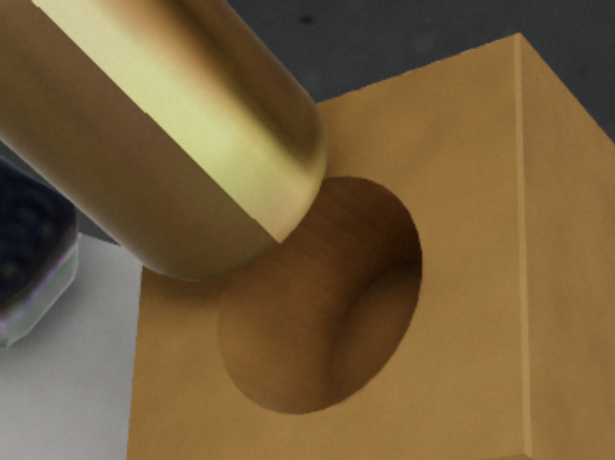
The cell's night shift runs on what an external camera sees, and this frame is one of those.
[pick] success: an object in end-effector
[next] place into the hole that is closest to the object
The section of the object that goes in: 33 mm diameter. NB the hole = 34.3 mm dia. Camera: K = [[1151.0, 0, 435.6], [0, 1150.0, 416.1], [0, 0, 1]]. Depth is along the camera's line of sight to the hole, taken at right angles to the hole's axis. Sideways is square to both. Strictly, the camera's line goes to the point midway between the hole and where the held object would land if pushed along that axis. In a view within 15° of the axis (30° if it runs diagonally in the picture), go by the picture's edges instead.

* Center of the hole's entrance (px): (314, 292)
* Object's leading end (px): (232, 186)
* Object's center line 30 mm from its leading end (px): (90, 42)
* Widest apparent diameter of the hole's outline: 253 px
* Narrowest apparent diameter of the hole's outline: 186 px
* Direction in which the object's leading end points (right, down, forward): [0.43, 0.42, 0.80]
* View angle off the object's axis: 52.1°
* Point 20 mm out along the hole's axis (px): (217, 236)
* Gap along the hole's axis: 6 mm
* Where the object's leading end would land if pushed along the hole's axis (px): (257, 202)
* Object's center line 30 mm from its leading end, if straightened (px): (69, 81)
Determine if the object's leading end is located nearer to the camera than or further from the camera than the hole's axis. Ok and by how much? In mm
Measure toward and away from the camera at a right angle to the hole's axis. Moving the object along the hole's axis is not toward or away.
Further, 19 mm
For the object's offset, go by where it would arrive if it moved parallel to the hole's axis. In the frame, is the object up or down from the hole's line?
It's up from the line in the frame.
